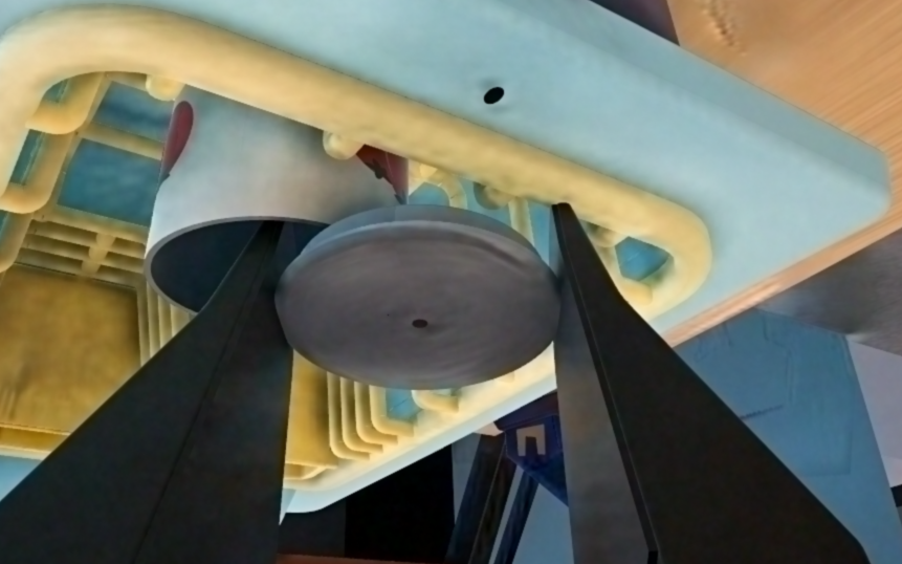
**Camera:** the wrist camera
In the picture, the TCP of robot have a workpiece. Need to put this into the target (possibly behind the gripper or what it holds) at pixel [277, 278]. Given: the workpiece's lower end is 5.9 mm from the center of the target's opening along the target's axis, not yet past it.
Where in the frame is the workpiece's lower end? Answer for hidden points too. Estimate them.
(421, 283)

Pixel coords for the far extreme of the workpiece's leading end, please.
(411, 349)

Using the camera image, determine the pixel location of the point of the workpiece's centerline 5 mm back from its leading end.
(420, 309)

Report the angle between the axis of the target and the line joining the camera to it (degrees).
63

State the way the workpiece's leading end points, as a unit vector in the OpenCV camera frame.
[-0.03, -0.73, 0.68]

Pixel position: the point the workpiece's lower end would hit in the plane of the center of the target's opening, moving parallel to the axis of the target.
(421, 251)

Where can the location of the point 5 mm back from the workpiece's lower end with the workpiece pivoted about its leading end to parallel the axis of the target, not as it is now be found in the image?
(421, 311)

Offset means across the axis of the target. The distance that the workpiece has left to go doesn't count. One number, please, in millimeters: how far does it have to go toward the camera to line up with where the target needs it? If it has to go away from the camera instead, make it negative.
-11.0 mm

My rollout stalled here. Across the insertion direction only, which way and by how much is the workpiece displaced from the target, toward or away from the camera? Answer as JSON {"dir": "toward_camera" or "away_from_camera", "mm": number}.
{"dir": "toward_camera", "mm": 11.0}

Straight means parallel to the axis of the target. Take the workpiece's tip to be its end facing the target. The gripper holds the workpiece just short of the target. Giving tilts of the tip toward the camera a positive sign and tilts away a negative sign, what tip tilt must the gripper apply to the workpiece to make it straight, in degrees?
+8°

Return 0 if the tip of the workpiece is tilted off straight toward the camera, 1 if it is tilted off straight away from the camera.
1

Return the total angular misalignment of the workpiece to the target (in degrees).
9
